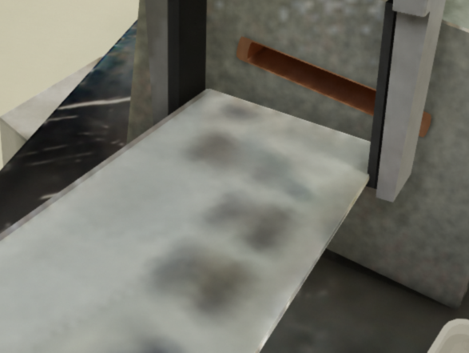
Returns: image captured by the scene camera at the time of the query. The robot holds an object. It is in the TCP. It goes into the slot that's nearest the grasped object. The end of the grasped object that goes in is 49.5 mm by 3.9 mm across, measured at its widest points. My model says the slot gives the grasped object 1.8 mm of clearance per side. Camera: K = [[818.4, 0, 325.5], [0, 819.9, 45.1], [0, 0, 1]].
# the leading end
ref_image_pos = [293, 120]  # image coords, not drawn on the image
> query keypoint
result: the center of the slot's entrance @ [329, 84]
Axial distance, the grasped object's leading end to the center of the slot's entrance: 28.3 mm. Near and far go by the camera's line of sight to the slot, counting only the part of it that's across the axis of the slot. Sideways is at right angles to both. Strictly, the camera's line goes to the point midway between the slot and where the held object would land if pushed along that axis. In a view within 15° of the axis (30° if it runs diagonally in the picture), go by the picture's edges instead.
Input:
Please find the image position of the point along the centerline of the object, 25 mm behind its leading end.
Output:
[250, 163]
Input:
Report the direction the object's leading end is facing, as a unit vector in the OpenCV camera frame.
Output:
[0.35, -0.30, 0.89]
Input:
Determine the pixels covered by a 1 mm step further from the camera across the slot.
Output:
2.9
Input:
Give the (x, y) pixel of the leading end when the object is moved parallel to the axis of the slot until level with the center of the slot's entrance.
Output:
[339, 76]
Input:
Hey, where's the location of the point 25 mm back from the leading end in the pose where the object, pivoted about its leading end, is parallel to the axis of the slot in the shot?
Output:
[242, 169]
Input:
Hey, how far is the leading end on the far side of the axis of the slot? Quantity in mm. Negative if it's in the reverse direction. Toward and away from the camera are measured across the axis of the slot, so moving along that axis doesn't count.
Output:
-4.2
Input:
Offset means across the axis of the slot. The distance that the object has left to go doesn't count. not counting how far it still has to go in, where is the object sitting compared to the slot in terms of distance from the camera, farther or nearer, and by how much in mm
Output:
nearer, 4.2 mm
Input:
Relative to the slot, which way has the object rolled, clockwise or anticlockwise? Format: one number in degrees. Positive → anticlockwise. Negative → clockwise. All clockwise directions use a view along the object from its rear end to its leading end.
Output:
3
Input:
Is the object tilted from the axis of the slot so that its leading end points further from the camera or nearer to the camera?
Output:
Further
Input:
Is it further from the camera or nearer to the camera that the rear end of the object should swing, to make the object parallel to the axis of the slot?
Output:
Further
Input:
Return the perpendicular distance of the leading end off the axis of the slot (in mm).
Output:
4.2
